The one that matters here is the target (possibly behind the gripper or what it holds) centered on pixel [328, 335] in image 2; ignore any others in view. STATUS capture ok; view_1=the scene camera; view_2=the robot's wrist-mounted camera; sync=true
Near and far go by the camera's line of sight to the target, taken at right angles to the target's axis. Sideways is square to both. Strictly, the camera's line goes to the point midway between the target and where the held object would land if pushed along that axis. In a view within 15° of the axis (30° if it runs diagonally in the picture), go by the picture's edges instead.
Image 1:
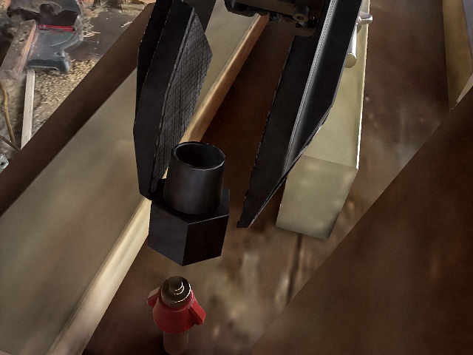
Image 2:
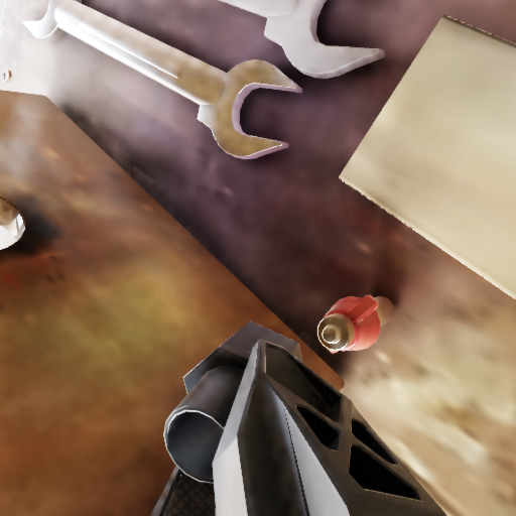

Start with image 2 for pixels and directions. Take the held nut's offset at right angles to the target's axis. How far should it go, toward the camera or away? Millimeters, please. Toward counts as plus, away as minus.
+4.0 mm
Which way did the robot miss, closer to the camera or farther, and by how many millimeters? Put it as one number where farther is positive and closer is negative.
+4.0 mm
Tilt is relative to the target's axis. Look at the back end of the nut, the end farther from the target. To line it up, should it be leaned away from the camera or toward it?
Away
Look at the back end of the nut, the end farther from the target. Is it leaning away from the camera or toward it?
Toward it
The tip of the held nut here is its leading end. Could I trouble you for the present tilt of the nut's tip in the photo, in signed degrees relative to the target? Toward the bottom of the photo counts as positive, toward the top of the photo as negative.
-13°
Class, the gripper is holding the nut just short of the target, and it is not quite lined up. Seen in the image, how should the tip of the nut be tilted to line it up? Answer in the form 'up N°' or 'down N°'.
down 13°
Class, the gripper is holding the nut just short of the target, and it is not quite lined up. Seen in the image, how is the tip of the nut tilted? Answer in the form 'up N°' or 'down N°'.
up 13°
